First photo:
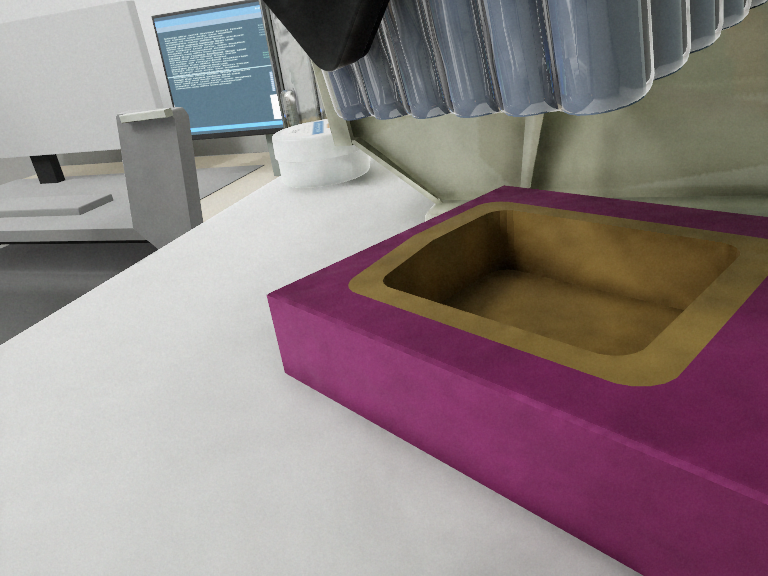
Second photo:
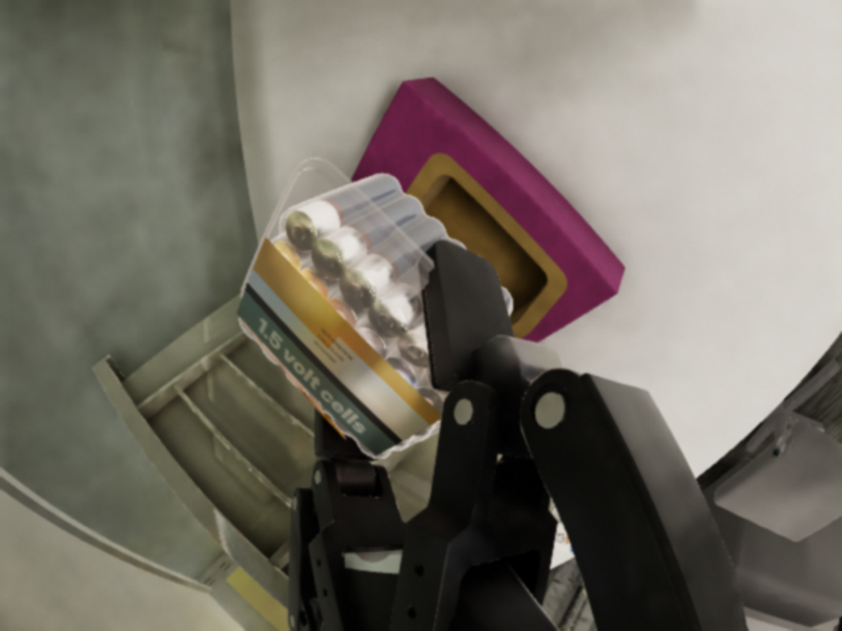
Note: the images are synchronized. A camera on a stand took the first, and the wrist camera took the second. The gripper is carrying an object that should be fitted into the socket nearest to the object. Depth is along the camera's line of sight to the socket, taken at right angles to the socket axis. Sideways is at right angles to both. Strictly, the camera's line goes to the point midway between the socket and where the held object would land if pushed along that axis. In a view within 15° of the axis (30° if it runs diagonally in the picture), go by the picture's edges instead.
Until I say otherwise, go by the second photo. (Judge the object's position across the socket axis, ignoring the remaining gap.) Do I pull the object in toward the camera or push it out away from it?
Push it out away from the camera, 16 mm.
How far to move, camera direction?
16 mm away from the camera.
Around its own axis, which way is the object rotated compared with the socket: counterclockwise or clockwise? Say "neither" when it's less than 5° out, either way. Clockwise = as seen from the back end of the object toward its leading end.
neither
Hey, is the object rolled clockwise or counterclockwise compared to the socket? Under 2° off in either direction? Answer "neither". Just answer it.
neither
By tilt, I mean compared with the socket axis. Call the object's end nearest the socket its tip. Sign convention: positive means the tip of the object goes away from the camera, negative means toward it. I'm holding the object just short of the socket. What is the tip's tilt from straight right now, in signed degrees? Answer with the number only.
11
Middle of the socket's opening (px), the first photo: [544, 262]
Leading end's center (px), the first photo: [526, 63]
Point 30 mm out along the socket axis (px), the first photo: [542, 137]
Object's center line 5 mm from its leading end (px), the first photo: [522, 35]
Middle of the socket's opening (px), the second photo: [464, 266]
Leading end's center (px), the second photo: [409, 288]
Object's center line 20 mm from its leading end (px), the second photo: [379, 316]
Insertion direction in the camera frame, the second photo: [0.55, -0.54, 0.63]
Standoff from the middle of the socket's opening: 47 mm
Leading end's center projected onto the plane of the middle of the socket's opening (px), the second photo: [473, 234]
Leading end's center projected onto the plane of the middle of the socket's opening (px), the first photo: [532, 295]
